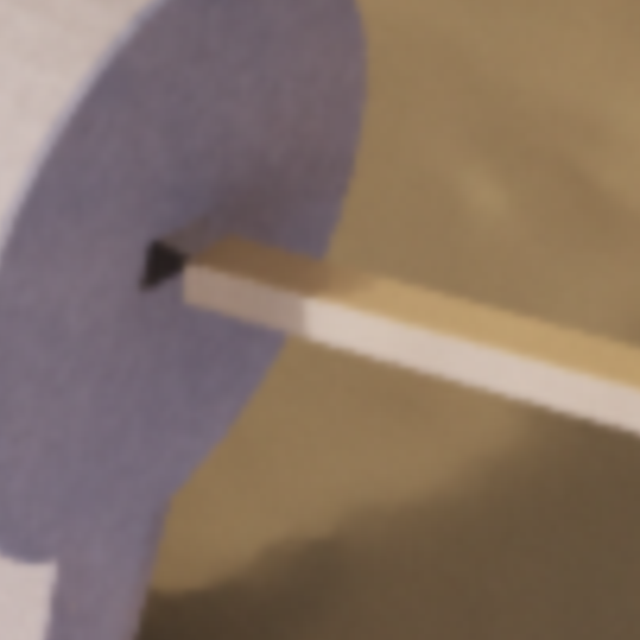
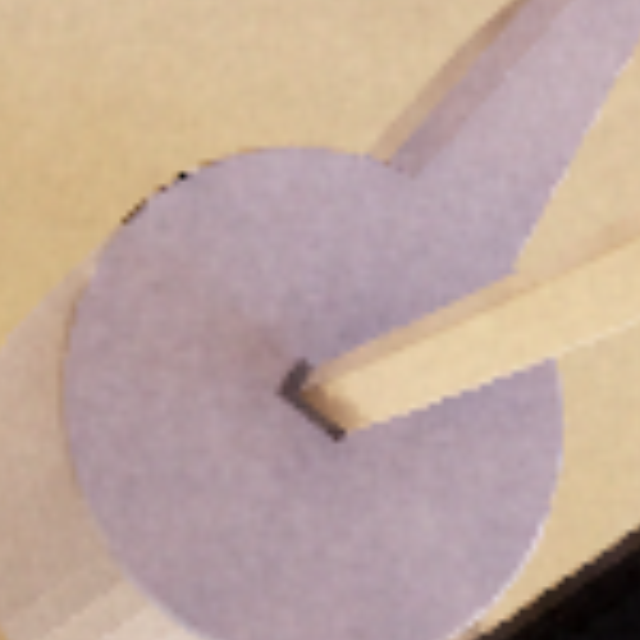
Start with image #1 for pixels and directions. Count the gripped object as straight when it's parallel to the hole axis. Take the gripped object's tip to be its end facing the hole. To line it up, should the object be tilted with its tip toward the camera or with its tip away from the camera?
Tilt it 5° with its tip toward the camera.

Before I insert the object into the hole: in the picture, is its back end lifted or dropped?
Lifted

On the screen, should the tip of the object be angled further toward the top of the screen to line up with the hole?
Yes
